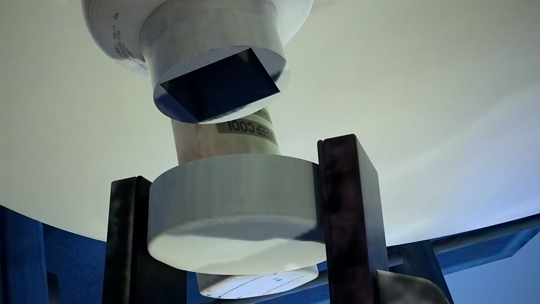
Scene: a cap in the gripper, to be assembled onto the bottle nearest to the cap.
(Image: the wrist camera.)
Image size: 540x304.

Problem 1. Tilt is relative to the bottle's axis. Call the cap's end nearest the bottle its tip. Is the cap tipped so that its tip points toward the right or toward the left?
Its tip points toward the right.
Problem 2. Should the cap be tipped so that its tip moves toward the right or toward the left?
Its tip should move toward the left.
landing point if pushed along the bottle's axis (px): [221, 92]
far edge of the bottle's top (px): [230, 120]
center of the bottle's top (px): [223, 88]
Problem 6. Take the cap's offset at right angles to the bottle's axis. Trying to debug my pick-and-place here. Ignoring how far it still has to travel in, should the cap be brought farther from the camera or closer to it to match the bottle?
Closer
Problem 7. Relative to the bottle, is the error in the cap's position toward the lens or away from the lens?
Away from the lens
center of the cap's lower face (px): [245, 194]
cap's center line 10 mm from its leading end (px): [247, 240]
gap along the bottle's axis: 25.1 mm
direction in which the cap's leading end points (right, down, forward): [-0.04, -0.90, 0.43]
